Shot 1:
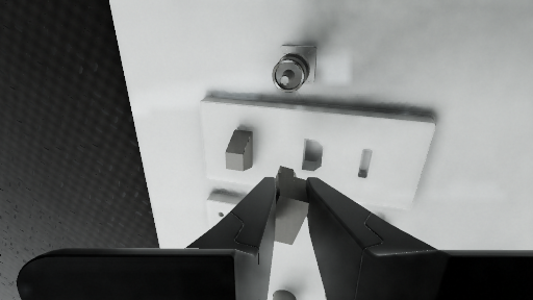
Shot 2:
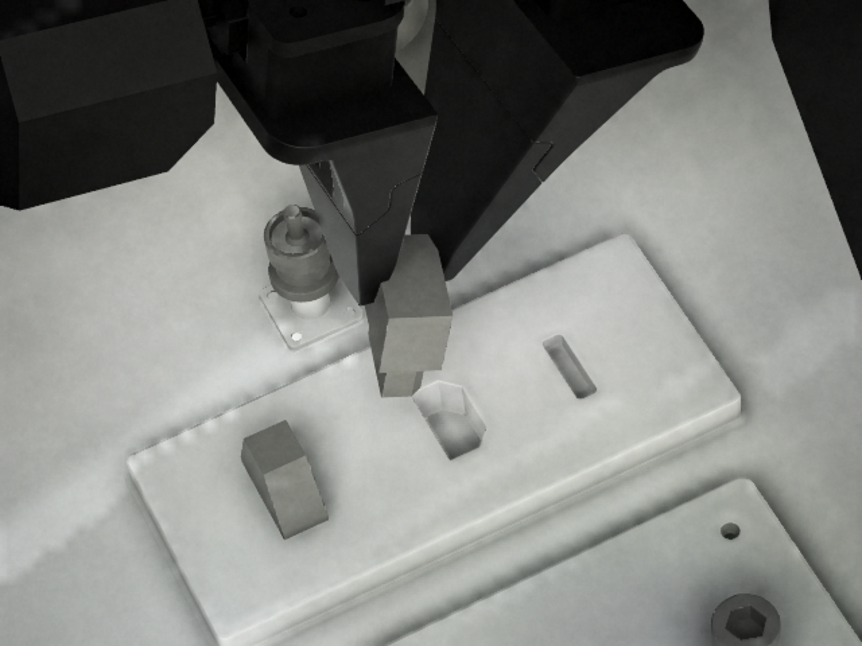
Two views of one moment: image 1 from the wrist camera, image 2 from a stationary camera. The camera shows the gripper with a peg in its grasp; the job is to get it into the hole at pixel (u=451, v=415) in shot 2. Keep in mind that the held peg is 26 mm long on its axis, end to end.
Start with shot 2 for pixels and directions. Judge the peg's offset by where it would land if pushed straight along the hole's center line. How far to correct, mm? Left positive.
-10 mm
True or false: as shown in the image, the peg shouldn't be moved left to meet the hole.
True
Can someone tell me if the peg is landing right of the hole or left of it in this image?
It's landing left of it.
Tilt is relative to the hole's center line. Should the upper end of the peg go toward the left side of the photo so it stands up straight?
Yes
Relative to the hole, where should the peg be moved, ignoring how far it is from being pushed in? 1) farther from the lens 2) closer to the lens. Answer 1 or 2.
1
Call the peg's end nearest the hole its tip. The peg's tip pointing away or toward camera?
toward
